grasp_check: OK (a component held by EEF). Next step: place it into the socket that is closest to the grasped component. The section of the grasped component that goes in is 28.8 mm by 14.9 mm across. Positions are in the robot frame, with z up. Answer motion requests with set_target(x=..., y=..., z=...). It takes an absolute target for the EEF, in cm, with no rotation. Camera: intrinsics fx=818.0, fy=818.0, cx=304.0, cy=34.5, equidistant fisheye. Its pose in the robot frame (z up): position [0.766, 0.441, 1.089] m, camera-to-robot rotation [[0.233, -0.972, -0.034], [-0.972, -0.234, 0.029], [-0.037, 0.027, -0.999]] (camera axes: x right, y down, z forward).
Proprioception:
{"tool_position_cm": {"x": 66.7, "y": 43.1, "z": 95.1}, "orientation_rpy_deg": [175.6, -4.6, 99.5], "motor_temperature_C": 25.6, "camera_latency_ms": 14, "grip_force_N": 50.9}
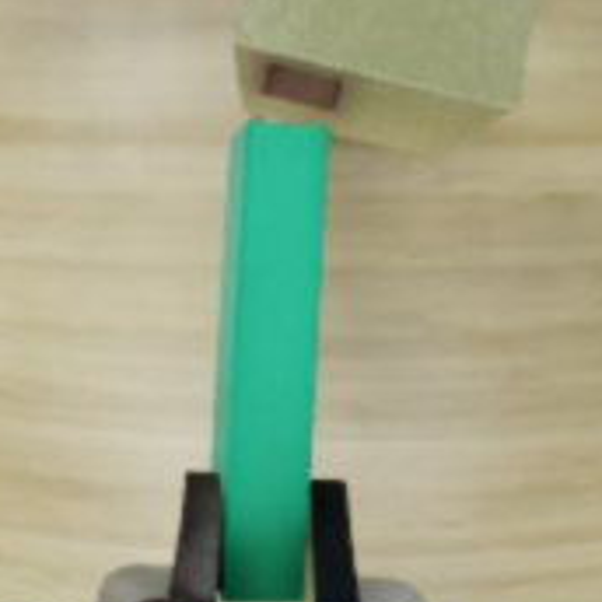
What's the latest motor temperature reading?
25.6 C
